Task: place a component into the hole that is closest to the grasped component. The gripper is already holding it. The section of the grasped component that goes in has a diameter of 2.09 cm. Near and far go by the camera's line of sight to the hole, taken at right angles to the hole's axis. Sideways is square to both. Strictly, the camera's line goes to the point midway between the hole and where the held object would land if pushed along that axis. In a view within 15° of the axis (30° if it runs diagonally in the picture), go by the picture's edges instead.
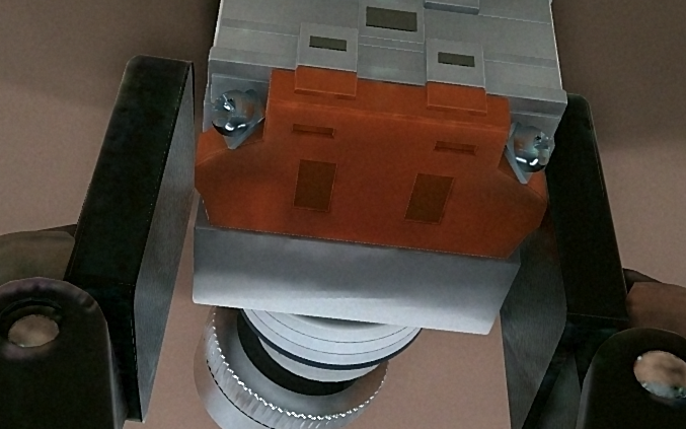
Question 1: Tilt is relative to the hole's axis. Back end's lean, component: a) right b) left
b
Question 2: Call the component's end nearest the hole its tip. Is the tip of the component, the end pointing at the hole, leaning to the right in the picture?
Yes
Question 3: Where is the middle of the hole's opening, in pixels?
(304, 333)
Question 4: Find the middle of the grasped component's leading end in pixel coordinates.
(325, 322)
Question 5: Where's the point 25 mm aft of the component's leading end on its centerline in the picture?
(349, 211)
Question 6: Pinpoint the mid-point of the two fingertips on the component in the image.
(359, 140)
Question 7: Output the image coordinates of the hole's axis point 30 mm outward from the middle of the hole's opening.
(383, 211)
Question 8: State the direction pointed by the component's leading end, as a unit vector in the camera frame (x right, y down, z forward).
[-0.11, 0.57, 0.81]
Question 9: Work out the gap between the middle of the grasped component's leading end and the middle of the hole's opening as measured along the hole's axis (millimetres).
4.4
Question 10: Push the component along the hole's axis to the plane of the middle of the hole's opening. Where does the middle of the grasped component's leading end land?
(315, 337)
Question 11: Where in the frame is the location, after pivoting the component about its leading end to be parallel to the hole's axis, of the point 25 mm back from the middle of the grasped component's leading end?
(394, 219)
